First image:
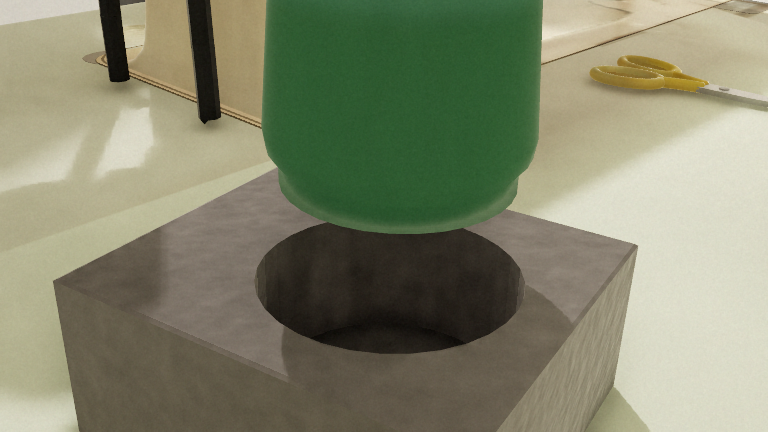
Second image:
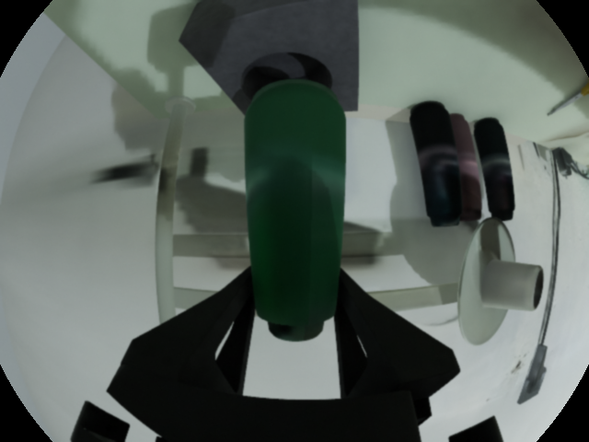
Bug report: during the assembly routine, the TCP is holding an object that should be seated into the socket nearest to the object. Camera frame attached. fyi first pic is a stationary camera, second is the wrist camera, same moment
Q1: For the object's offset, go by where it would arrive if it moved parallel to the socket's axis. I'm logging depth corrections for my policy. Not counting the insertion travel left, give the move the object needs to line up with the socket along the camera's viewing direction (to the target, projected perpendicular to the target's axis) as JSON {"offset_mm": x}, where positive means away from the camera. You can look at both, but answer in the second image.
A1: {"offset_mm": 3.4}
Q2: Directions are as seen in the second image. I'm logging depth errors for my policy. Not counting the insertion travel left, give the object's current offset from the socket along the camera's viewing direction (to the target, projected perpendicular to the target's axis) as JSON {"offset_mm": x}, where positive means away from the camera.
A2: {"offset_mm": -3.4}
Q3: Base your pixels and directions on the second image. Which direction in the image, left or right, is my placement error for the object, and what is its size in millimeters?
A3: Right, 5.0 mm
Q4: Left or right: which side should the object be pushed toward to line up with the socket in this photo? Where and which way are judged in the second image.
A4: left
